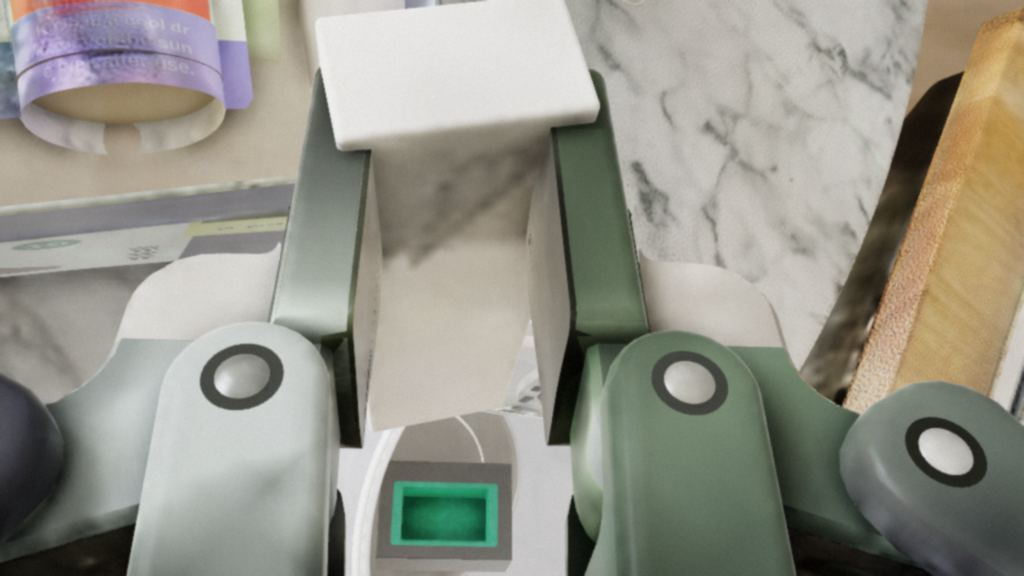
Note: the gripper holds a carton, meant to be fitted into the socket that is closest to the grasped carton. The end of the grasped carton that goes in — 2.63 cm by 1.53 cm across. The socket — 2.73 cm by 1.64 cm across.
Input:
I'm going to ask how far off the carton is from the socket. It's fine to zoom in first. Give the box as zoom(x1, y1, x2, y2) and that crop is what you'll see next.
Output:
zoom(140, 36, 680, 576)
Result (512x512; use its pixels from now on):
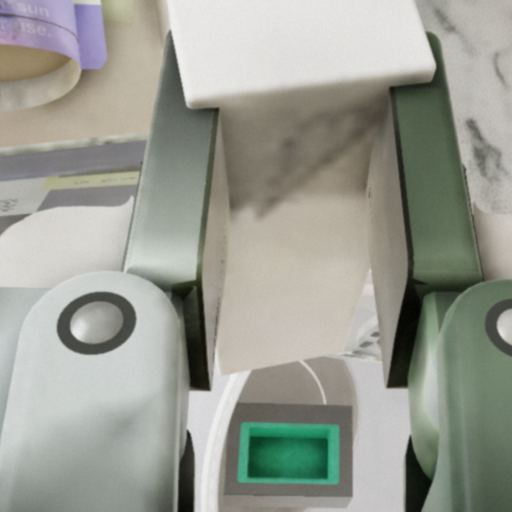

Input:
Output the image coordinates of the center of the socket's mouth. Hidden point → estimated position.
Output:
(289, 452)

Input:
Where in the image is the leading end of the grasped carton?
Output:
(275, 330)

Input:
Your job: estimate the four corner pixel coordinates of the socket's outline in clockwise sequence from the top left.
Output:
(248, 427), (331, 429), (330, 479), (246, 477)

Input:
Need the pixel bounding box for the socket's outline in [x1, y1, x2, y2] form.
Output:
[246, 427, 331, 479]

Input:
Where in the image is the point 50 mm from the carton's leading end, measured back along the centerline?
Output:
(282, 221)

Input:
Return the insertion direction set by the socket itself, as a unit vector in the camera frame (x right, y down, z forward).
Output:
[-0.11, 0.46, 0.88]

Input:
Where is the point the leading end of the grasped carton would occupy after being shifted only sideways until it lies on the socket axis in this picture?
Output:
(310, 330)

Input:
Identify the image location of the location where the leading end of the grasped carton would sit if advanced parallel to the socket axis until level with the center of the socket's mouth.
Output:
(266, 453)

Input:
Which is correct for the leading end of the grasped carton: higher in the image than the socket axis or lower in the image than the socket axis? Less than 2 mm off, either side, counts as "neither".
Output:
neither

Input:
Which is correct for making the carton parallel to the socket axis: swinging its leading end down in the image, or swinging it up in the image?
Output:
Down

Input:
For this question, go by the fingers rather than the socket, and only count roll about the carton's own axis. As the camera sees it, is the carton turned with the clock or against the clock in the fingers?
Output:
against

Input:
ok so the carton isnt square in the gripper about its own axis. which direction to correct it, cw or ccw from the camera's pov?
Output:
cw

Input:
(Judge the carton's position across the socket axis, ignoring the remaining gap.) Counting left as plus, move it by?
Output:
-7.4 mm

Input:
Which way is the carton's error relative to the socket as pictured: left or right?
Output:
Left

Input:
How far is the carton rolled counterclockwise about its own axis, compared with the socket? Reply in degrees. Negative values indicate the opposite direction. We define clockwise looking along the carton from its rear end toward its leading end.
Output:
14

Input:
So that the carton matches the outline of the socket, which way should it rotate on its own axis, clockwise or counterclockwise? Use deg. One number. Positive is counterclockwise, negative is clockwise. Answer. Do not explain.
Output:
-14

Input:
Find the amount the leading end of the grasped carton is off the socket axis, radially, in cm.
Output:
0.74 cm
